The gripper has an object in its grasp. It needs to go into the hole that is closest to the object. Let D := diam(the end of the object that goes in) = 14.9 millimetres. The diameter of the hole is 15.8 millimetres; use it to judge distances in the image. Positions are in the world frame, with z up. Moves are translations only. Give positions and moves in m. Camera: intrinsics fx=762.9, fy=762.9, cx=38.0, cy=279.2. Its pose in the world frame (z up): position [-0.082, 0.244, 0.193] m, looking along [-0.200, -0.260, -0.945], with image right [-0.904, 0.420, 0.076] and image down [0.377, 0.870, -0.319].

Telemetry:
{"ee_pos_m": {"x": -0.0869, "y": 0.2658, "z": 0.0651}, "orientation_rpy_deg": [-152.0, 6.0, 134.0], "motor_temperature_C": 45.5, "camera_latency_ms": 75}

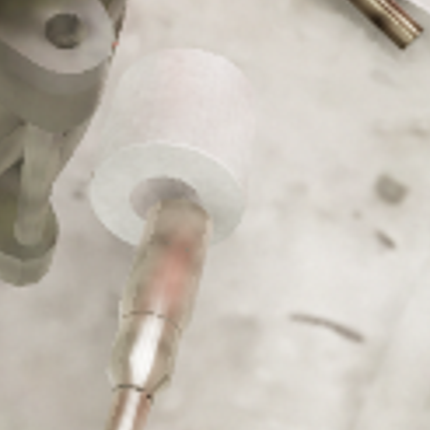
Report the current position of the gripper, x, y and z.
{"x": -0.0869, "y": 0.2658, "z": 0.0651}
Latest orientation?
[-152.0, 6.0, 134.0]
